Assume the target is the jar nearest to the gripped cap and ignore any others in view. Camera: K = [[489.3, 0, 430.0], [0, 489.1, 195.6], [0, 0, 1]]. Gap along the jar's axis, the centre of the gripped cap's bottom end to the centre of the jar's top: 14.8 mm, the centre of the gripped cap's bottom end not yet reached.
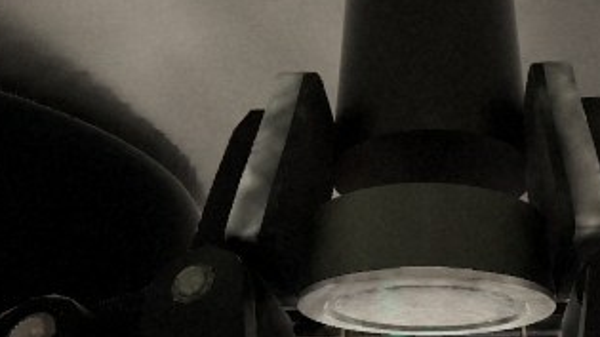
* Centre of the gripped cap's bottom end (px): (426, 237)
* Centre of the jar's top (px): (432, 183)
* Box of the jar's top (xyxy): [330, 128, 533, 221]
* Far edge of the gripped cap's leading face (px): (427, 272)
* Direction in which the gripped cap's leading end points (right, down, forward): [0.00, -0.90, 0.44]
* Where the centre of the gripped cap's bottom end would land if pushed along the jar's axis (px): (426, 160)
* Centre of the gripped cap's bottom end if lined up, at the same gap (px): (433, 254)
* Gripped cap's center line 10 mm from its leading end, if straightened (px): (427, 295)
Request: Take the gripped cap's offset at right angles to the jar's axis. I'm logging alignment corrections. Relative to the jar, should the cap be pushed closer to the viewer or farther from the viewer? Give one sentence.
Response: It should be pushed farther from the viewer.
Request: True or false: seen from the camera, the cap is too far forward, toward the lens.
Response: True
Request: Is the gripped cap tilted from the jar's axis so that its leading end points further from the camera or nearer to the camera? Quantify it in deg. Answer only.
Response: Further, 1°
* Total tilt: 1°
